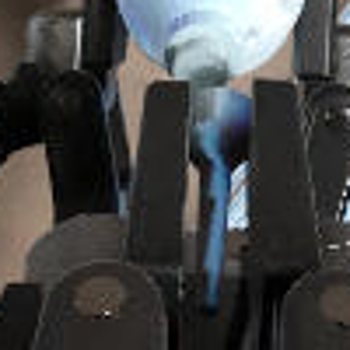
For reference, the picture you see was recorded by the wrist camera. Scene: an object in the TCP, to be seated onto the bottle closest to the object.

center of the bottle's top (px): (201, 72)
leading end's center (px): (218, 116)
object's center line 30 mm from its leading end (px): (206, 298)
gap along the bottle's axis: 7 mm
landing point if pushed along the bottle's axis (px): (220, 90)
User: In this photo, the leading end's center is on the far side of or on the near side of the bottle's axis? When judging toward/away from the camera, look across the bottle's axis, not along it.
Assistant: far side
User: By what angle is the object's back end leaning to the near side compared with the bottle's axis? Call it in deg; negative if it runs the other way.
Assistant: -11
